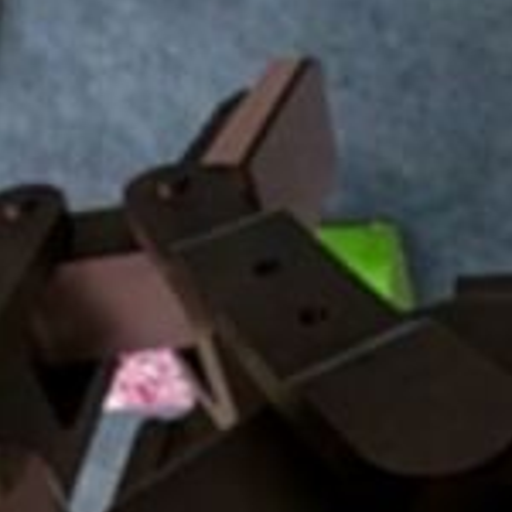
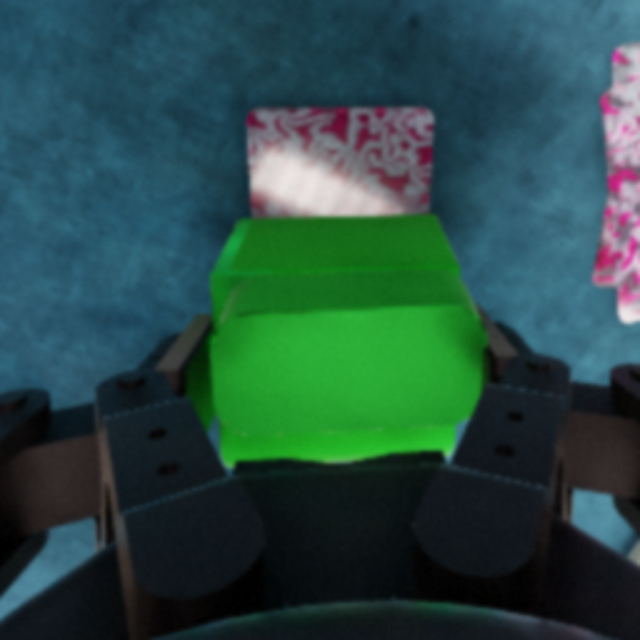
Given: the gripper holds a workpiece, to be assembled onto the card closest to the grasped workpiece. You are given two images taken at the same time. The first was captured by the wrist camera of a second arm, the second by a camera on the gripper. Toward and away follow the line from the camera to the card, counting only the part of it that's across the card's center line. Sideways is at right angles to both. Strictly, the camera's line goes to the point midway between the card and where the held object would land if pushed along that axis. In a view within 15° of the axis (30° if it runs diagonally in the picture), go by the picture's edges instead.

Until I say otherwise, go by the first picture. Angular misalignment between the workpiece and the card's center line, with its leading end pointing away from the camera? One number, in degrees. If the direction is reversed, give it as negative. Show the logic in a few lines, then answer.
If it were straight, the workpiece would be seen about 39° from end-on
It's seen about 45° from end-on
Its back end leans 45 - 39 = 6° farther from the camera, so its leading end points closer to the camera
=> -6
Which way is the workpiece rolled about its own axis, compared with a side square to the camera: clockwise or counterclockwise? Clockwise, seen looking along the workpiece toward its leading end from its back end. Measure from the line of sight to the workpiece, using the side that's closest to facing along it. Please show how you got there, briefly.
Across its leading end, its midline runs from (262, 287) to (410, 285)
Square to the camera, that would run from (260, 267) to (409, 304)
So it's rolled about 21° counterclockwise
=> counterclockwise
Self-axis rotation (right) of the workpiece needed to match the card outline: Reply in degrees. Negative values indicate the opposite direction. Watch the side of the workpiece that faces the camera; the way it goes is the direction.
1
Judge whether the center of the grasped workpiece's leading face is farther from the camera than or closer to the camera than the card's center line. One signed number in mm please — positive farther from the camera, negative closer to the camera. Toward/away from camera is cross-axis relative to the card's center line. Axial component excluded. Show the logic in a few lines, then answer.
The first picture: leading end at (335, 287), card at (346, 311)
The second picture: leading end at (339, 309), card at (341, 236)
Let g be the gap along the axis, d the offset away from the first picture's camera, and s the offset to the right in the first picture
s ≈ -7.4 mm
In the first picture it looks -8.1 mm out along the axis: 0.65 g + 0.76 d + 0.01 s = -8.1
In the second picture it looks 22.7 mm out along the axis: 0.49 g - 0.79 d - 0.37 s = 22.7
Solving: g = 10.0 mm, d = -19.1 mm
=> -19.1
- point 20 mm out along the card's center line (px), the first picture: (338, 341)
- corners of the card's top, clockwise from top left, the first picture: (259, 225), (397, 224), (430, 386), (303, 385)
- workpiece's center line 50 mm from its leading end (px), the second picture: (338, 425)
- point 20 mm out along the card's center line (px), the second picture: (342, 270)
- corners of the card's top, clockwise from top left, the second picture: (245, 107), (435, 106), (423, 345), (258, 352)
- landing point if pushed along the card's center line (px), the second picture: (339, 290)
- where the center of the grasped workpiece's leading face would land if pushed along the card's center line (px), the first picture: (339, 272)
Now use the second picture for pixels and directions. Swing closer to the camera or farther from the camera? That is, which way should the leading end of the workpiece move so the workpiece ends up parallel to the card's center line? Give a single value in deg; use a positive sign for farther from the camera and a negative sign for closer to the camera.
-6
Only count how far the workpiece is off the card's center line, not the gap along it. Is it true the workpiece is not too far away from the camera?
No
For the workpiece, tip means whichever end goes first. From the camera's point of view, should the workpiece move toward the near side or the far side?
Toward the near side.
